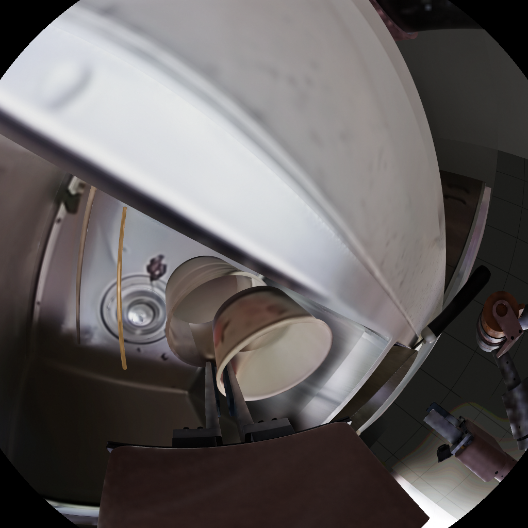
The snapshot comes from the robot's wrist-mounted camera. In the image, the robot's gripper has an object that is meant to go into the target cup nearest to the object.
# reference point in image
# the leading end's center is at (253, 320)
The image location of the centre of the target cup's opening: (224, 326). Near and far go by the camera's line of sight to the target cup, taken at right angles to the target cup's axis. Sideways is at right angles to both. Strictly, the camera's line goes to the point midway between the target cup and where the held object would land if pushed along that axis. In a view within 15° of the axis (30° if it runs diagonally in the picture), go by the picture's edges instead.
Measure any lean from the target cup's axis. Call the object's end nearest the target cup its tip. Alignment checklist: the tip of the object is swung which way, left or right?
right
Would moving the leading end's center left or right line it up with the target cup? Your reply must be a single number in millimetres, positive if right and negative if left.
-28.7
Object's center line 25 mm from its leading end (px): (262, 336)
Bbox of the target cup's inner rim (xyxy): [169, 275, 271, 365]
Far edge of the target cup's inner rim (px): (247, 351)
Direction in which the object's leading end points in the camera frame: [-0.38, -0.46, 0.80]
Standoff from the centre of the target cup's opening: 12.6 mm
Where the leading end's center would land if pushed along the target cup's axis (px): (248, 314)
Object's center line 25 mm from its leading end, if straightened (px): (265, 334)
